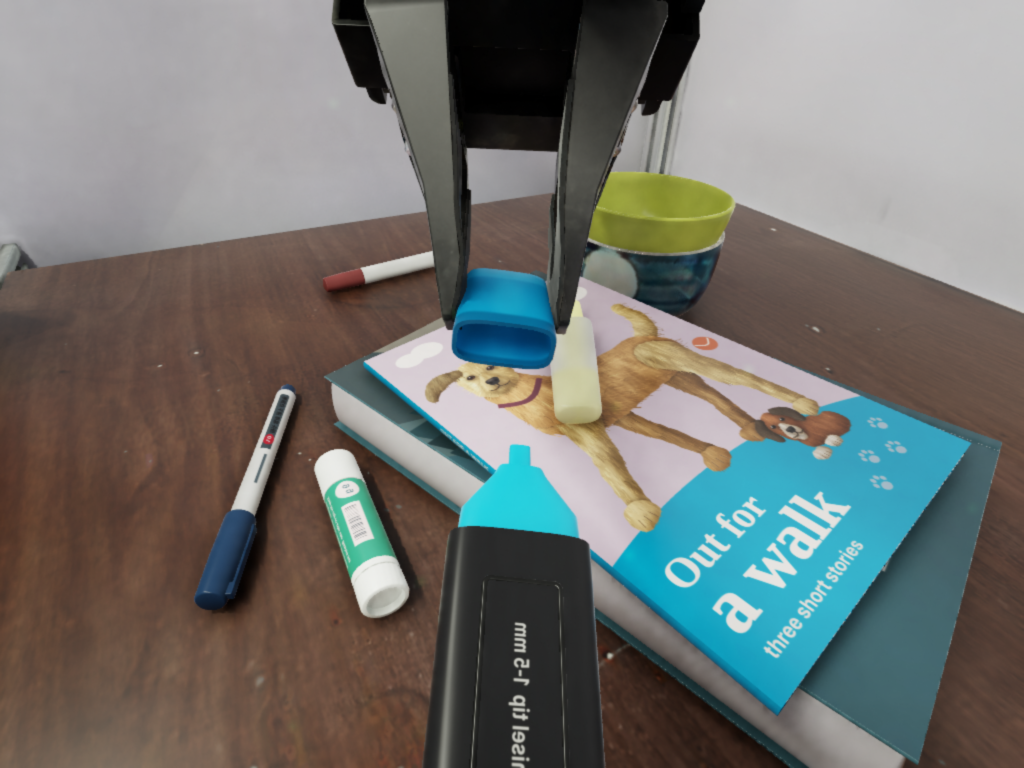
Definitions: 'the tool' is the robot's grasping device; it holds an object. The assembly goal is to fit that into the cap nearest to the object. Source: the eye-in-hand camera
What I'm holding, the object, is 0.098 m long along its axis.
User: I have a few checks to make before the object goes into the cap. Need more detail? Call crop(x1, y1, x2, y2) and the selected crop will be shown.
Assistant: crop(340, 240, 650, 550)
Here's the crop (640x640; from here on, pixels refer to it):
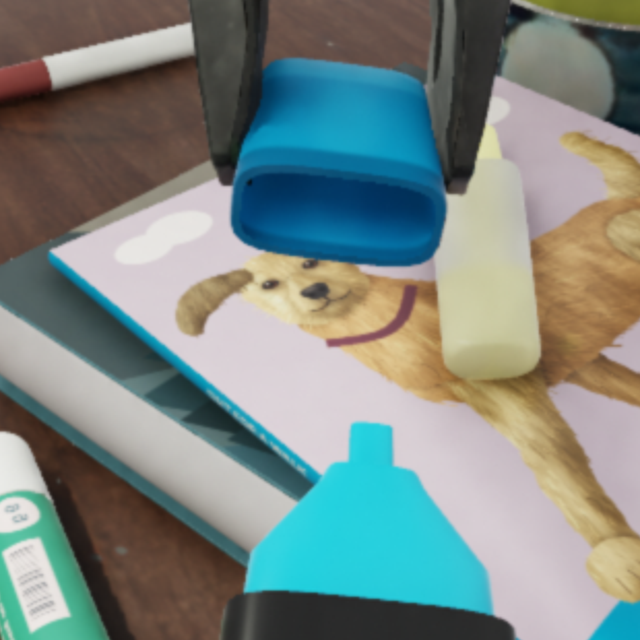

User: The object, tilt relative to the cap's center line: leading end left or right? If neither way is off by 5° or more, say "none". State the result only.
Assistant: none

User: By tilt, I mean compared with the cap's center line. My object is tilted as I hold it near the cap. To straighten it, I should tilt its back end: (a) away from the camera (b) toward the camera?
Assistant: b

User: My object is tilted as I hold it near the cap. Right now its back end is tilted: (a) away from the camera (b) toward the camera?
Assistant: a

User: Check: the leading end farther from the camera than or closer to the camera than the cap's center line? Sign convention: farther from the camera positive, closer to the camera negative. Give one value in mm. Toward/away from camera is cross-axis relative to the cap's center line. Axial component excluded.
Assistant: 7.7

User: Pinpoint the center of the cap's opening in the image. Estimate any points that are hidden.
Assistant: [338, 217]

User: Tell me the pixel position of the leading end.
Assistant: [371, 423]

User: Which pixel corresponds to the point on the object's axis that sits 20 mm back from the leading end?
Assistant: [367, 585]

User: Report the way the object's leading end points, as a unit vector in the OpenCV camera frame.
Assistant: [0.03, -0.70, 0.71]

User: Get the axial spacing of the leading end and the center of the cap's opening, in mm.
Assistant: 29.4 mm

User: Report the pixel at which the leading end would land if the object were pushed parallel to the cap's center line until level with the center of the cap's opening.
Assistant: [370, 267]

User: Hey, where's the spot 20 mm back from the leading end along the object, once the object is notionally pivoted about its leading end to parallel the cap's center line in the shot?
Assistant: [372, 567]
